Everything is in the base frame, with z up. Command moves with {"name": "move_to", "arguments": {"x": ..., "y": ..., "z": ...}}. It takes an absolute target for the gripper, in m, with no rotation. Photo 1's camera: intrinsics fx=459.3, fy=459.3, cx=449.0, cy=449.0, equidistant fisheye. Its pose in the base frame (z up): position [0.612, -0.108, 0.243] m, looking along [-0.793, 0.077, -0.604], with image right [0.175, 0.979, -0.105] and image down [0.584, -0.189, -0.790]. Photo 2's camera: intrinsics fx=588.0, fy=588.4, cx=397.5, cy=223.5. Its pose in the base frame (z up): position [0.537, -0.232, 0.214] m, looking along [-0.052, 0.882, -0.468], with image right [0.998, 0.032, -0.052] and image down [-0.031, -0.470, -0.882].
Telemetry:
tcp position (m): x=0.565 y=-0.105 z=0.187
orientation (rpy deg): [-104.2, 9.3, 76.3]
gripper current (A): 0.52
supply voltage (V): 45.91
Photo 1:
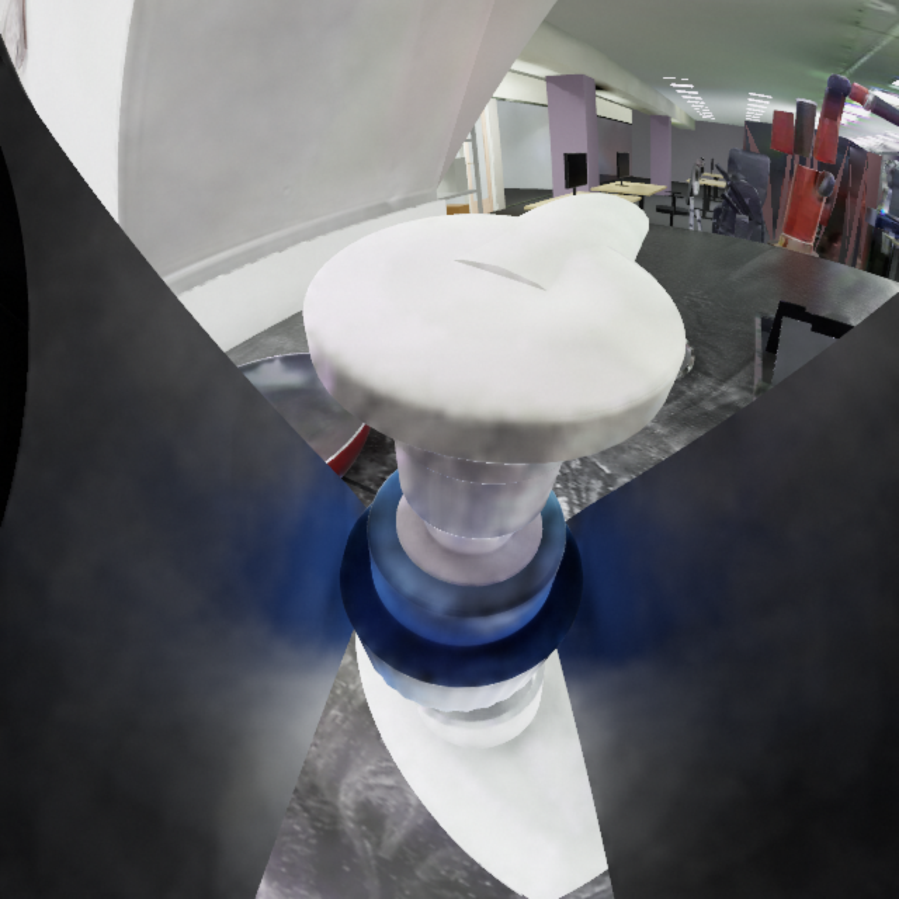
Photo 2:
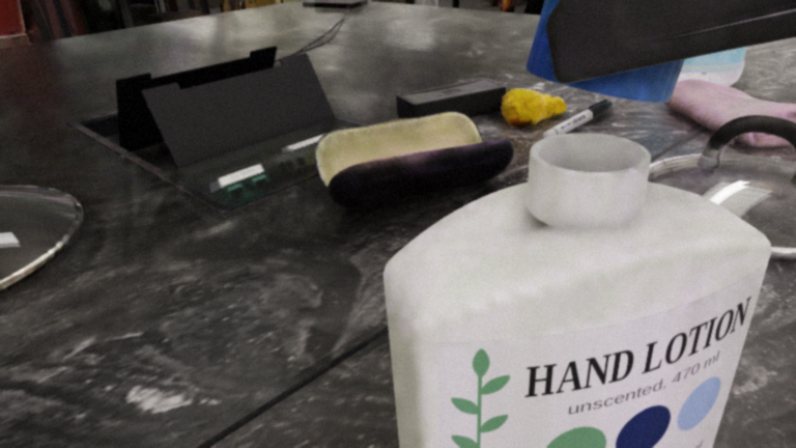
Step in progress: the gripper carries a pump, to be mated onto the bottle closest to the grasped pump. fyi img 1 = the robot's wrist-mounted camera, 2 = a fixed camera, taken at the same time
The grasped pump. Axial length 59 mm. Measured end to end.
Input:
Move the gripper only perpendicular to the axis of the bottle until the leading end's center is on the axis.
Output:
{"name": "move_to", "arguments": {"x": 0.566, "y": -0.103, "z": 0.187}}
